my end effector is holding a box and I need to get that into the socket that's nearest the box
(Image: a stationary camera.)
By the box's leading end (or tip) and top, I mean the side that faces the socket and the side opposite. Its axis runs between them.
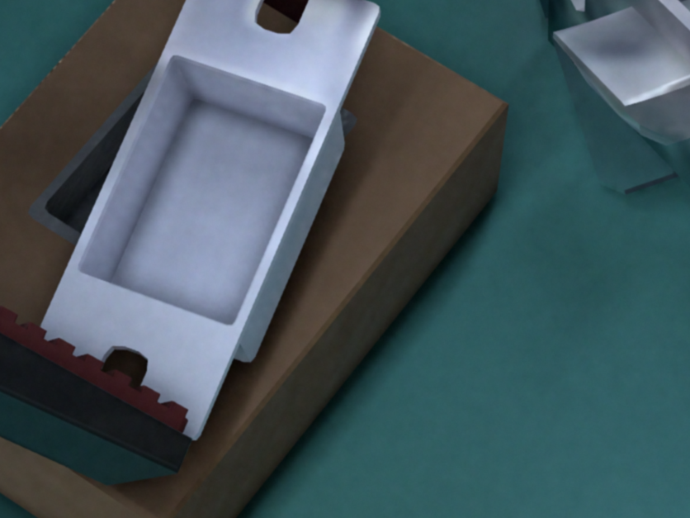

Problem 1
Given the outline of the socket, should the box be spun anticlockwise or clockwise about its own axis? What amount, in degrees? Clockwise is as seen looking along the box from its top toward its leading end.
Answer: Clockwise, 12°
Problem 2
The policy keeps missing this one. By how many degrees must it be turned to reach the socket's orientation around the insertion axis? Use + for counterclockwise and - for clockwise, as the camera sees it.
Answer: -12°
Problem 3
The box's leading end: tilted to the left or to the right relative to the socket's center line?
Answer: Right
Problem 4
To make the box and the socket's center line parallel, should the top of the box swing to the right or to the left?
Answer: Right
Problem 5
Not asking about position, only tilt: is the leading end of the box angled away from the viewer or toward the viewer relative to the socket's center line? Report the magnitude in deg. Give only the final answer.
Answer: Away, 11°
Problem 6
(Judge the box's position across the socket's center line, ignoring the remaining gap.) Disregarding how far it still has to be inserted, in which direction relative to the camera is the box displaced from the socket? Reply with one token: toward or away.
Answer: toward
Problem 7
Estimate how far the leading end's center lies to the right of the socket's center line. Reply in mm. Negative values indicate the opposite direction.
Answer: 3.5
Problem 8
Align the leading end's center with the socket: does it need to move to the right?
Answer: No
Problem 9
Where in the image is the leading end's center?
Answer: [221, 226]
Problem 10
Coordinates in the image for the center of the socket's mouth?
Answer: [193, 165]
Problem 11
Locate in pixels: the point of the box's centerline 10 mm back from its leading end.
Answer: [208, 200]
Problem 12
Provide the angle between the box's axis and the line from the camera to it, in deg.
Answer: 22°
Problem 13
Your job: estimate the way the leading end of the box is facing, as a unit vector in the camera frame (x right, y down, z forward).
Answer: [0.17, 0.31, 0.93]
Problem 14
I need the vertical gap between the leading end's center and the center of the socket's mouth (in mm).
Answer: 5.8 mm
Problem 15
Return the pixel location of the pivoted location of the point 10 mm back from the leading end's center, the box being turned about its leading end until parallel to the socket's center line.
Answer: [220, 186]
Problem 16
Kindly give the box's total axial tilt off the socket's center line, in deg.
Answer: 14°
